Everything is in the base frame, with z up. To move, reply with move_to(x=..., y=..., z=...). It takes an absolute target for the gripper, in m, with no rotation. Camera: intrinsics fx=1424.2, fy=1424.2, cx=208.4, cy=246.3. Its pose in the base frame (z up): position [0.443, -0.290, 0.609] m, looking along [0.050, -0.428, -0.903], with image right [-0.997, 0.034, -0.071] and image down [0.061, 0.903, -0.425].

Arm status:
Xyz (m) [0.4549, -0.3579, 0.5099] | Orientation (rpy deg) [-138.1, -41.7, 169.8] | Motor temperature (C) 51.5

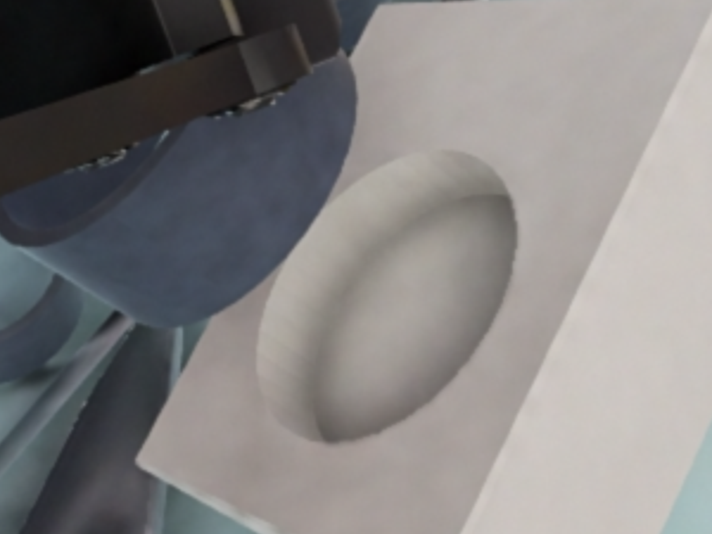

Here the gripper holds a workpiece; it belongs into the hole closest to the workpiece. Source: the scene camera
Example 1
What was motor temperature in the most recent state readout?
51.5 C
